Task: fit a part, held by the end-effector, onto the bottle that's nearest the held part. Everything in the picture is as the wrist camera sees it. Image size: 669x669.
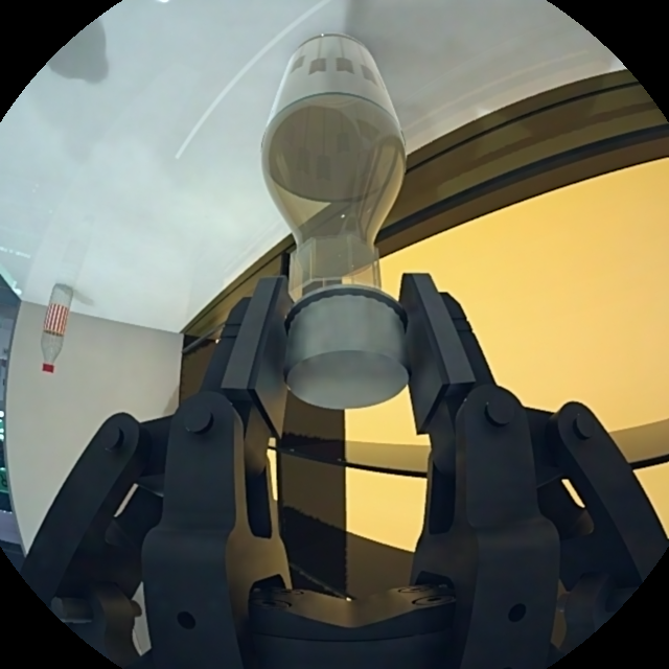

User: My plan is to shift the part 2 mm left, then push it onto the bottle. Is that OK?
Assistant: Not yet. Tilt the part's back end 24° farther from the camera, pivoting on its leading end. Then make that move, and push it straight on.
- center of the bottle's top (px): (336, 297)
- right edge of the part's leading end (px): (407, 330)
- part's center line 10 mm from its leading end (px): (347, 363)
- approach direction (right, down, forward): [-0.01, -0.97, 0.26]
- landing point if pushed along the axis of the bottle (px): (345, 297)
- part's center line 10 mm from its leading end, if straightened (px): (347, 368)
